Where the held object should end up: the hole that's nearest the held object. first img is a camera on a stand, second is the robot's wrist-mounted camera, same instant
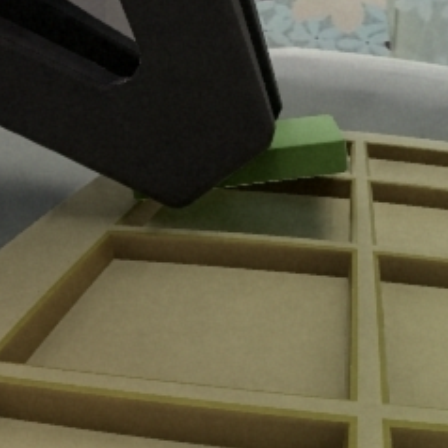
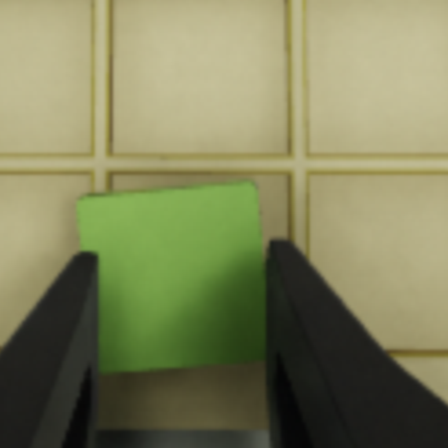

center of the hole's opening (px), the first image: (250, 196)
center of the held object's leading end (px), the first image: (245, 165)
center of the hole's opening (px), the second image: (199, 261)
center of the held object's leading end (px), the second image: (176, 272)
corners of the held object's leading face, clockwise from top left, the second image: (79, 193), (256, 177), (272, 351), (98, 364)
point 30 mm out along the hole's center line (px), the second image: (196, 279)
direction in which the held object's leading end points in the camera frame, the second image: [0.05, -0.09, 0.99]
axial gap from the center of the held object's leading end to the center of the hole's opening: 3.3 mm
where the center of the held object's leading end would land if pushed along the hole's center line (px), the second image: (177, 270)
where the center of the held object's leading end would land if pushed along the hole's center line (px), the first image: (244, 189)

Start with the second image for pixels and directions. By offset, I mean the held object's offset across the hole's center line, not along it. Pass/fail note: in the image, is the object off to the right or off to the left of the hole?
Off to the left

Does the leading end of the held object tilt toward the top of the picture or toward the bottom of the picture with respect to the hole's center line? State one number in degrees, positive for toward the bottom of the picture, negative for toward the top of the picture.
-10

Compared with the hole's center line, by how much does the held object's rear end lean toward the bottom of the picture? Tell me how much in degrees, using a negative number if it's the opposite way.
10

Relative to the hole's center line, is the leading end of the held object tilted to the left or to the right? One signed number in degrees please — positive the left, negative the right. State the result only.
-2

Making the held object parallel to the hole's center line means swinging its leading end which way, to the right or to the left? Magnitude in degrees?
left, 2 degrees

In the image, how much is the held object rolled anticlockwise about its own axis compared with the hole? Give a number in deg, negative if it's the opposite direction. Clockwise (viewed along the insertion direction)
5

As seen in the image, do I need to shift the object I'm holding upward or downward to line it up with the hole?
upward

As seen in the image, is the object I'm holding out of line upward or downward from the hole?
downward

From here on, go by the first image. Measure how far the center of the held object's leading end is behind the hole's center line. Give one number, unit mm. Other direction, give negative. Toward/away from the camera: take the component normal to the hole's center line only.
3.3

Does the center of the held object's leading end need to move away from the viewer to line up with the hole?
no
